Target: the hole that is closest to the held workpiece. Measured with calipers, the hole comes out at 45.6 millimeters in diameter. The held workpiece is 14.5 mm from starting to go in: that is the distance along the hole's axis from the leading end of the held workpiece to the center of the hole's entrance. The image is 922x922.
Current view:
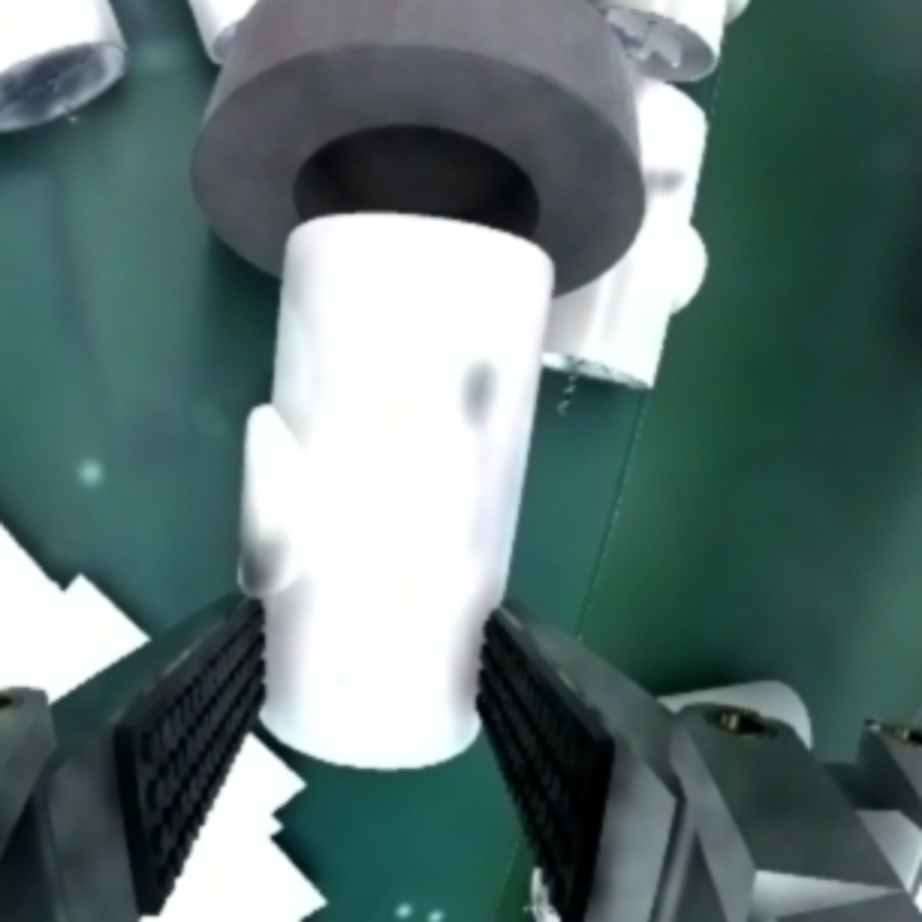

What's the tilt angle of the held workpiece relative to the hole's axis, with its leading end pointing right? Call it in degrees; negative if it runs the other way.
0
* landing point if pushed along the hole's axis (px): x=429, y=181
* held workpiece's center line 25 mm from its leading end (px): x=406, y=373
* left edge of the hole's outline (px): x=292, y=199
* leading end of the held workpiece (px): x=422, y=238
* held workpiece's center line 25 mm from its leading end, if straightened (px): x=410, y=357

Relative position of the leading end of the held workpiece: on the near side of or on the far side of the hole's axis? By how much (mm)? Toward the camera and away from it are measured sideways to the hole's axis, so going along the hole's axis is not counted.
8 mm to the near side

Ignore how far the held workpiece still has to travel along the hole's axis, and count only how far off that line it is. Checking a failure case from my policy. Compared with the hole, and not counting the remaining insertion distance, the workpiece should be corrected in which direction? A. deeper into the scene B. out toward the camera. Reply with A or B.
A
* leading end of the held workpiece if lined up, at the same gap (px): x=409, y=262
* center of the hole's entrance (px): x=415, y=206

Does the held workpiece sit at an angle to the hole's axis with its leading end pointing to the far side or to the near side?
near side
